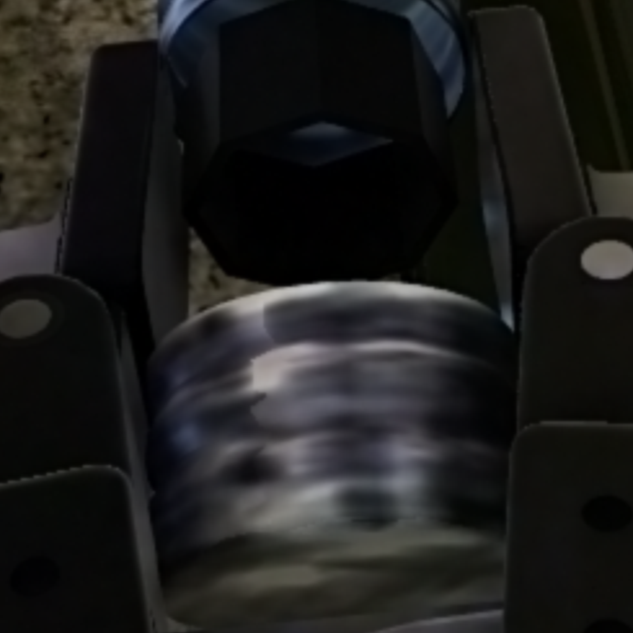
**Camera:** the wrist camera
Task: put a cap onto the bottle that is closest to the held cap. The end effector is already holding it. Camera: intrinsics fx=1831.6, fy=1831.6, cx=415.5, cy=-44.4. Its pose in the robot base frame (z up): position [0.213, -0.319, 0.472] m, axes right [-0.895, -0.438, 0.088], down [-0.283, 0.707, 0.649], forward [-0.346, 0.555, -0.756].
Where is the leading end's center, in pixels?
(333, 356)

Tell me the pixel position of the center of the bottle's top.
(322, 207)

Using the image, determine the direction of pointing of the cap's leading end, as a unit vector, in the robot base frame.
[0.11, -0.23, -0.97]

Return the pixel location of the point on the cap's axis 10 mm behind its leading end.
(340, 480)

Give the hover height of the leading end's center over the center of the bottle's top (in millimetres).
18.1

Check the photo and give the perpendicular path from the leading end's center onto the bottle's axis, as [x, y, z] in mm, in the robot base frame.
[-1.0, 2.3, 0.0]

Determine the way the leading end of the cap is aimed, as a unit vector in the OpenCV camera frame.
[-0.08, -0.82, 0.56]

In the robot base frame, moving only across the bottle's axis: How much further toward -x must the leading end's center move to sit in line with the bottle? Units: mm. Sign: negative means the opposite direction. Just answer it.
1.0

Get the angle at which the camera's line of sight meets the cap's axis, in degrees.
68

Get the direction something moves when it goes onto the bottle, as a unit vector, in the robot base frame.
[0.00, 0.00, -1.00]

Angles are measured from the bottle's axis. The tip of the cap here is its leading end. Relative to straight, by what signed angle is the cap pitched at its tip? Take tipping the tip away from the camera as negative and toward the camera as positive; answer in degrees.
+15°

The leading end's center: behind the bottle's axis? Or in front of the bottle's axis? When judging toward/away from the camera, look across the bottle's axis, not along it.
in front

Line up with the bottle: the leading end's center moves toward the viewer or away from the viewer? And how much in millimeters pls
2.5 mm away

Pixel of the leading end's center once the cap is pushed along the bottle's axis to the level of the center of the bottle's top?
(321, 187)

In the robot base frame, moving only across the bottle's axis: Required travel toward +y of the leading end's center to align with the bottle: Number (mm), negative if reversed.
2.3
